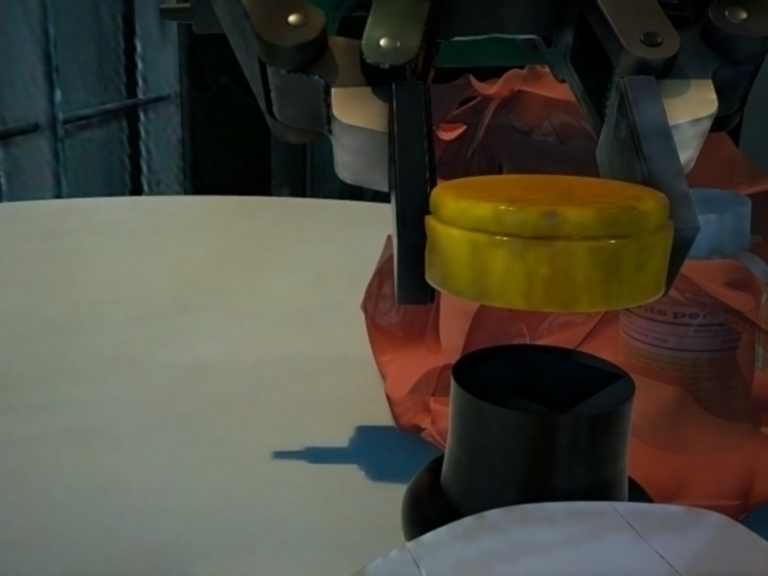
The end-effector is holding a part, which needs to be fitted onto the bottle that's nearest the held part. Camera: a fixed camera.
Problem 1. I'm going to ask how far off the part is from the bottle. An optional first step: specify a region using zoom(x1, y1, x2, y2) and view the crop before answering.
zoom(400, 150, 730, 480)
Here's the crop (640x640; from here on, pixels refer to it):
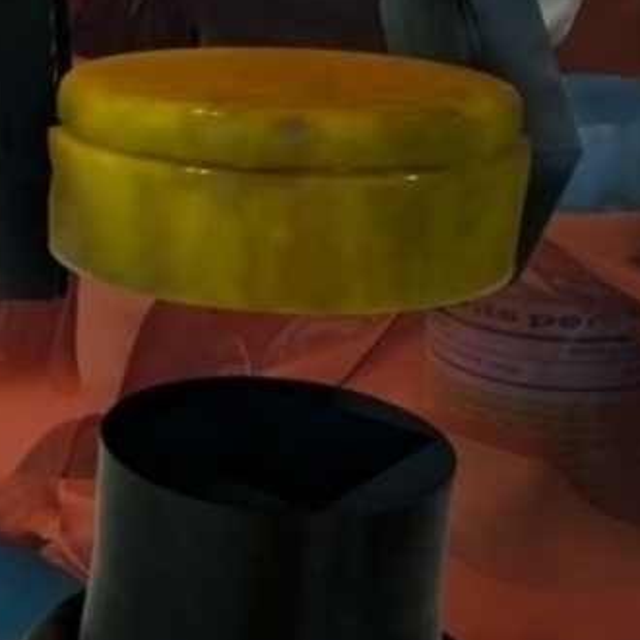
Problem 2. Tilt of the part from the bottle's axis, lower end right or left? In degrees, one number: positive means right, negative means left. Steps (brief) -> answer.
Lower end at (276, 248)
10 mm back along its center line: (282, 136)
If it were straight, that would be at (284, 137)
The difference has a component of 2.1 px left
At about 11.8 px/mm, that's 2.1 / 11.8 = 0.2 mm
Its top leans asin(0.2 / 10) = 1° that way, so its lower end points right
=> 1
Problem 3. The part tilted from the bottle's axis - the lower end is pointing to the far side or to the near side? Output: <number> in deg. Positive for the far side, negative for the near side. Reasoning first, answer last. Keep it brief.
Lower end at (276, 248)
10 mm back along its center line: (282, 136)
If it were straight, that would be at (284, 137)
The difference has a component of 1.0 px to the far side
At about 2.59 px/mm, that's 1.0 / 2.59 = 0.4 mm
Its top leans asin(0.4 / 10) = 2° that way, so its lower end points to the near side
=> -2
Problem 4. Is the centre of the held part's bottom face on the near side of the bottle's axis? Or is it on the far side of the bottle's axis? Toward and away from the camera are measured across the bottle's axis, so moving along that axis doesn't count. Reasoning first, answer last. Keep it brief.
Lower end at (276, 248), bottle at (275, 438)
Gap along the axis ≈ 17.1 mm
Pushed straight on, it lands at (262, 428)
Its miss has a component of 7.9 px to the far side
Scale that way ≈ 4.3 px/mm
Offset = 7.9 / 4.3 = 1.8 mm
=> far side
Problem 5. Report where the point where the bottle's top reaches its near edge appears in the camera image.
(270, 514)
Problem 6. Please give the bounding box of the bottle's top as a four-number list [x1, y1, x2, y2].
[99, 374, 457, 515]
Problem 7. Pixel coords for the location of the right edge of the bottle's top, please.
(458, 455)
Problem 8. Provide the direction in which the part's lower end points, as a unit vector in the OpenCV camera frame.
[-0.01, 0.96, 0.26]
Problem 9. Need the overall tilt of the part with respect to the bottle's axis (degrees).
2
